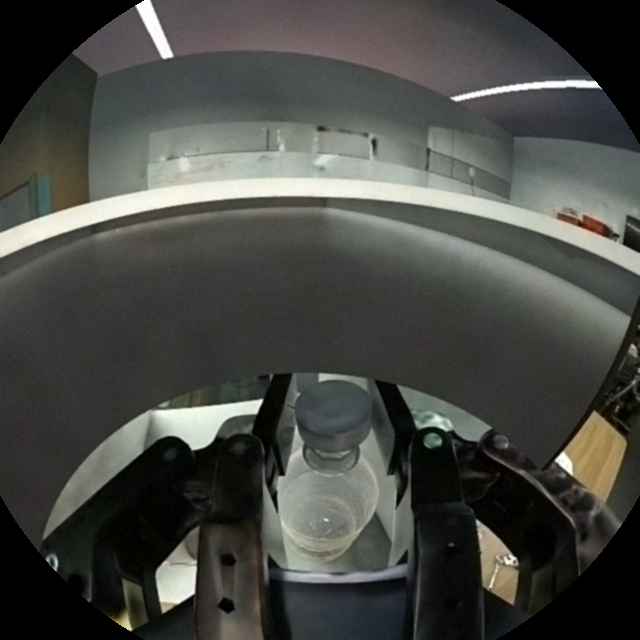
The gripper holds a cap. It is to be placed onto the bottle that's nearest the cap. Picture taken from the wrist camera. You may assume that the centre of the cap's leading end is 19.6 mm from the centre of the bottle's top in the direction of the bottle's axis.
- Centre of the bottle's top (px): x=332, y=441
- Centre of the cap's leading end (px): x=334, y=423
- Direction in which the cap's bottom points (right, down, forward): [0.08, 0.90, 0.44]
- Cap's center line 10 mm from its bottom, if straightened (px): x=336, y=406
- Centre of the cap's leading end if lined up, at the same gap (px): x=335, y=413
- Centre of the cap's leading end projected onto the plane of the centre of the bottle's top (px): x=331, y=450

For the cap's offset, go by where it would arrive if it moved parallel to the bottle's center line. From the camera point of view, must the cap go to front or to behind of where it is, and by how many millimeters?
To behind, 5 mm

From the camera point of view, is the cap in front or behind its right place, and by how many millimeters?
In front, 5 mm

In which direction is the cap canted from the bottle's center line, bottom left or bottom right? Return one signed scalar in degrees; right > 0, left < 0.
6

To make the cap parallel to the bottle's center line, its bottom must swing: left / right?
Left

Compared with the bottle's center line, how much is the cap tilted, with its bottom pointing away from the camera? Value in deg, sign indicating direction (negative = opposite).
-1
